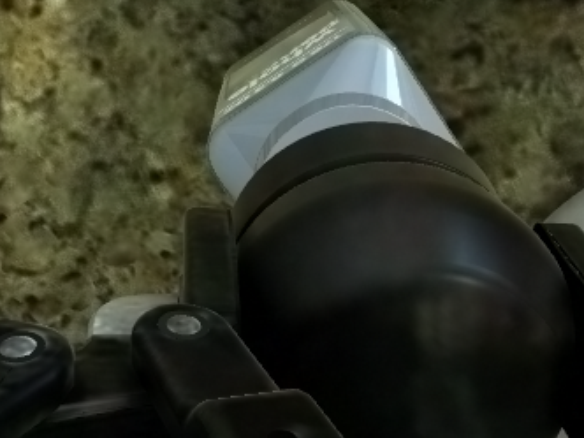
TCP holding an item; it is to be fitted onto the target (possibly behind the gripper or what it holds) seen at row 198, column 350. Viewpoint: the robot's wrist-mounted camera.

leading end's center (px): (362, 248)
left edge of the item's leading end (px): (221, 249)
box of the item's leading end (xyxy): [224, 120, 503, 362]
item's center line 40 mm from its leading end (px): (405, 399)
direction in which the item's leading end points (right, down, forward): [0.02, -0.45, 0.89]
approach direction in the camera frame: [0.09, -0.24, 0.97]
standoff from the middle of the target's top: 58.8 mm
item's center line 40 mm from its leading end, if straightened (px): (389, 340)
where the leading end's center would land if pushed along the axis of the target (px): (338, 168)
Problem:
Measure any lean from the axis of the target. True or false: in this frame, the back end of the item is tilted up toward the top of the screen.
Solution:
False
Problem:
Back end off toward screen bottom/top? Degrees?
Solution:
Toward screen bottom, 13°
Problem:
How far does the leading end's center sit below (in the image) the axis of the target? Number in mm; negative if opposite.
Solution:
-6.8
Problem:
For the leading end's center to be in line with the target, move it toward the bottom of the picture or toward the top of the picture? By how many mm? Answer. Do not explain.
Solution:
down, 6.8 mm
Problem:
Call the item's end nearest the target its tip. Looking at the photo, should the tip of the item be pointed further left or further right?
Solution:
It should be pointed further right.
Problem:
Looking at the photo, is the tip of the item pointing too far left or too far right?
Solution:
It's pointing too far left.
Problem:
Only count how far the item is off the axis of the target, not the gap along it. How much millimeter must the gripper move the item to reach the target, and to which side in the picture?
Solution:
2.8 mm to the right
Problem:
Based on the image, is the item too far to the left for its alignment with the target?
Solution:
Yes
